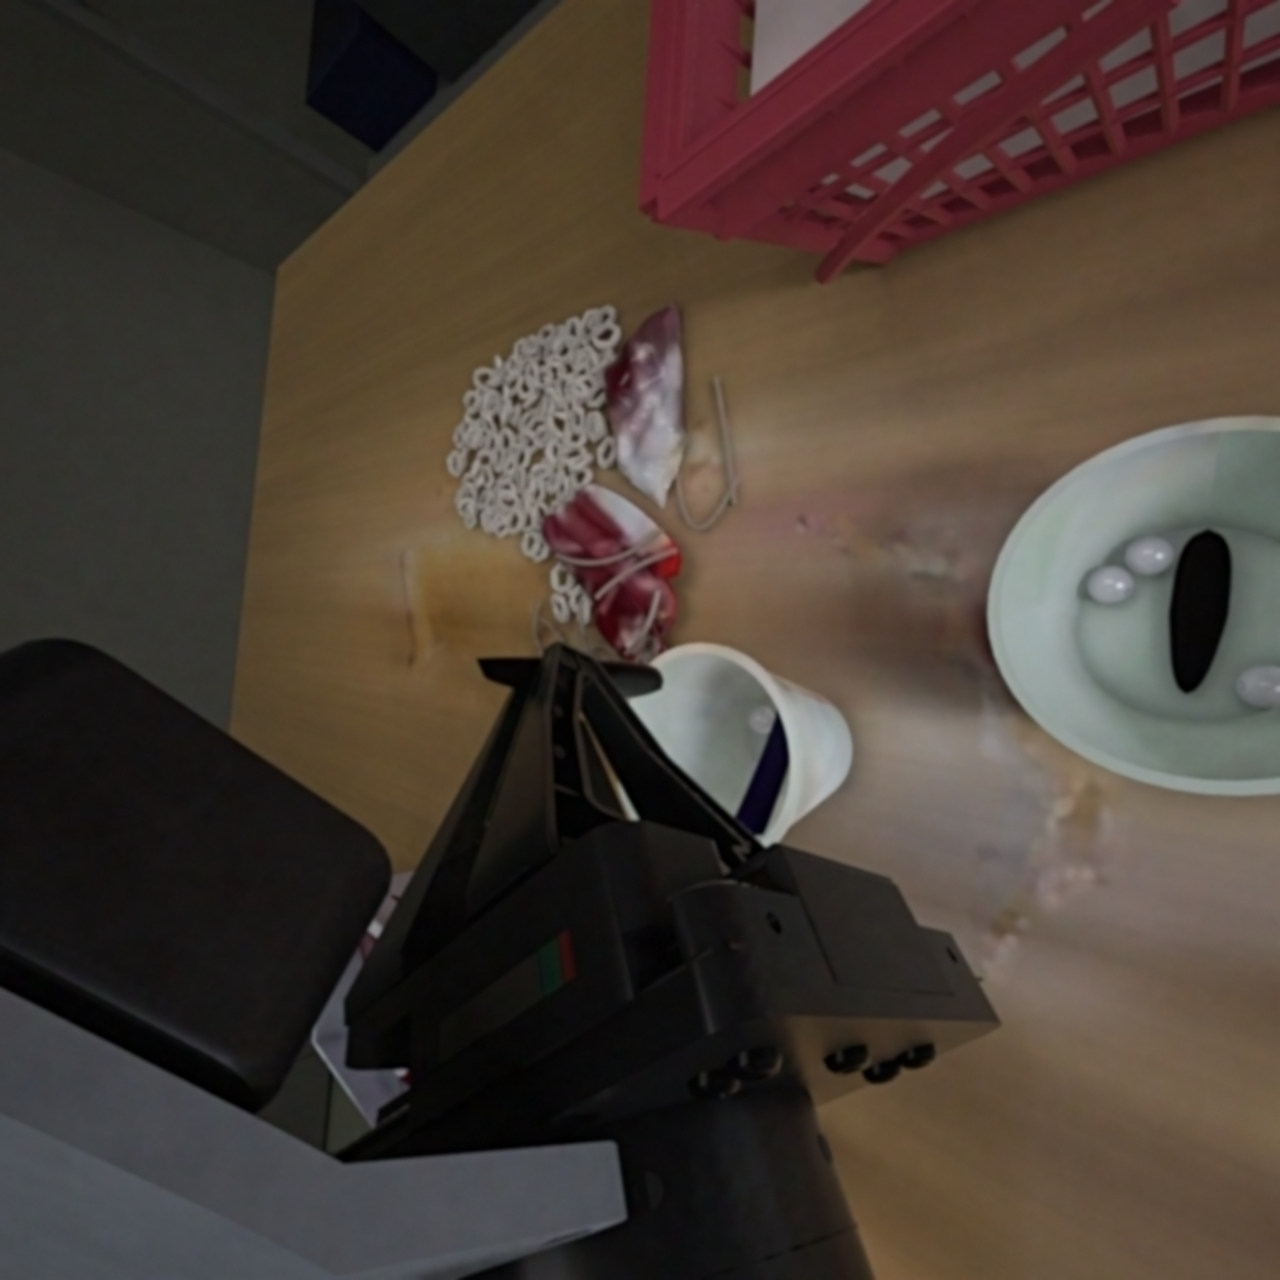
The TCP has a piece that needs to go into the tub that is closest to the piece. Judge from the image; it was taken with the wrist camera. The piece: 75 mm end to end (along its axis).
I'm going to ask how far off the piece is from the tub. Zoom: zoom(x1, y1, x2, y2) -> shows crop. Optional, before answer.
zoom(420, 410, 1050, 1040)
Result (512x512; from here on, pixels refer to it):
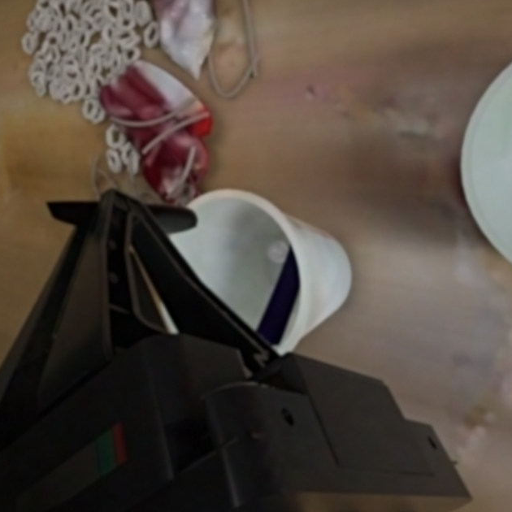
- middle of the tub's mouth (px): (224, 281)
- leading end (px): (192, 221)
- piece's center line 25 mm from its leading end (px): (154, 219)
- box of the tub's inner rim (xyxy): [163, 196, 301, 368]
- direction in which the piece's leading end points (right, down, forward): [0.58, 0.09, 0.81]
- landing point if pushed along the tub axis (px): (207, 222)
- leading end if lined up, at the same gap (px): (209, 282)

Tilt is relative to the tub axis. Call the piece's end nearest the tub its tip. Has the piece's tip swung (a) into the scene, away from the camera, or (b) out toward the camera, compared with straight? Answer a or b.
a

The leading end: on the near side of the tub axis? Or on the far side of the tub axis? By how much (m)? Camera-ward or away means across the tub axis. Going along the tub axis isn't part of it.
far side, 0.0074 m

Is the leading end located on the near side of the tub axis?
no

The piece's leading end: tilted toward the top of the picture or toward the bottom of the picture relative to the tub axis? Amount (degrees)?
0°

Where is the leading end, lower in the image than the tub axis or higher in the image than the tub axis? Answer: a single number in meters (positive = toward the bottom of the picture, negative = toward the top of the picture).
-0.0241
